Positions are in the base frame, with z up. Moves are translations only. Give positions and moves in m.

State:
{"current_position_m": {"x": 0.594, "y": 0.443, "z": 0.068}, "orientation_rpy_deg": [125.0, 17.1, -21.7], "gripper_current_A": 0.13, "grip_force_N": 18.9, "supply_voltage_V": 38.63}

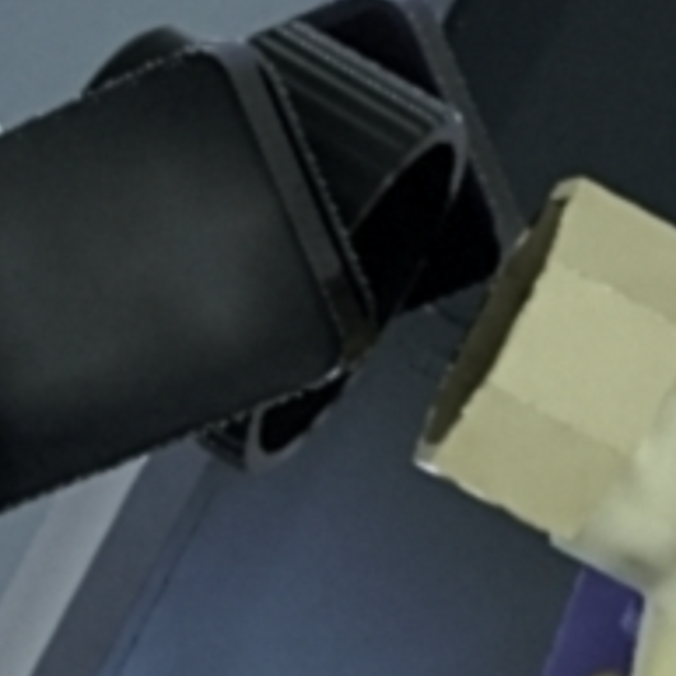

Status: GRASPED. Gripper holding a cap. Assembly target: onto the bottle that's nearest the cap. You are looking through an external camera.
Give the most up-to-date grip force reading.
18.9 N
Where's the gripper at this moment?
{"x": 0.594, "y": 0.443, "z": 0.068}
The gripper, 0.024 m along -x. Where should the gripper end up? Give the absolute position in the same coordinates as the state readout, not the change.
{"x": 0.570, "y": 0.443, "z": 0.068}
